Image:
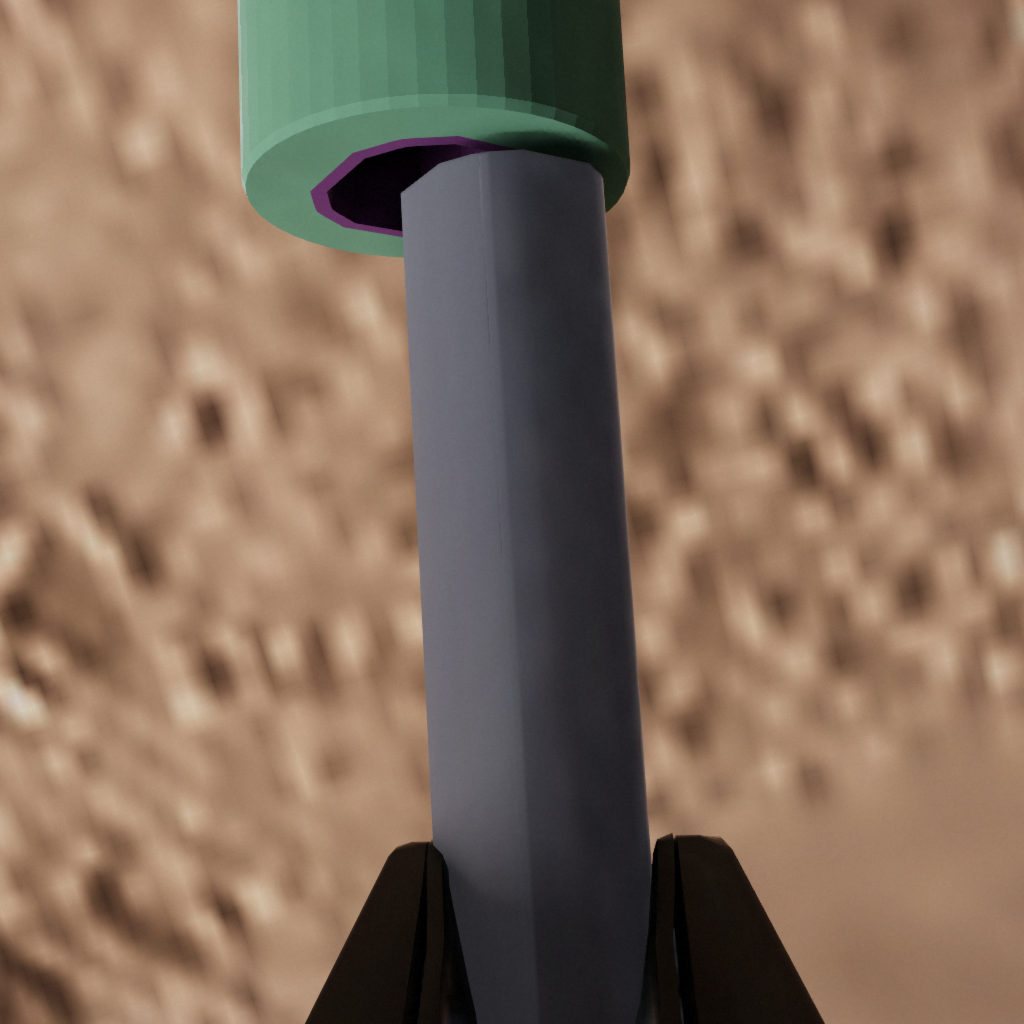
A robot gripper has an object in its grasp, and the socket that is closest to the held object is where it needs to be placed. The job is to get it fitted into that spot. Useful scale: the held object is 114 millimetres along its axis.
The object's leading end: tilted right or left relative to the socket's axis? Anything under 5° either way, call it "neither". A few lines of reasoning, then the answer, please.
Leading end at (501, 193)
30 mm back along its center line: (530, 687)
If it were straight, that would be at (525, 687)
The difference has a component of 5.5 px right
At about 17.19 px/mm, that's 5.5 / 17.19 = 0.3 mm
Its tail end leans asin(0.3 / 30) = 1° that way, so its leading end points left
Answer: neither

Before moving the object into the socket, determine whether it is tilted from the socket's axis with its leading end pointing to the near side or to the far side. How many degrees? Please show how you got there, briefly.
If it were straight, the object would be seen about 68° from end-on
It's seen about 68° from end-on
Its tail end leans 68 - 68 = 0°
Answer: 0°

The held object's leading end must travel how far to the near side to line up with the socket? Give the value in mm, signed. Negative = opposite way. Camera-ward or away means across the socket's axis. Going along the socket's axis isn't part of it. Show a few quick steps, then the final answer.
Leading end at (501, 193), socket at (438, 193)
Gap along the axis ≈ 1.4 mm
Pushed straight in, it lands at (500, 171)
Its miss has a component of 19.5 px to the near side
Scale that way ≈ 6.4 px/mm
Offset = 19.5 / 6.4 = 3.0 mm
Answer: -3.0
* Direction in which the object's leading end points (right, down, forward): [-0.06, -0.99, 0.12]
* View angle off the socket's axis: 68°
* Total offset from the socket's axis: 5.0 mm
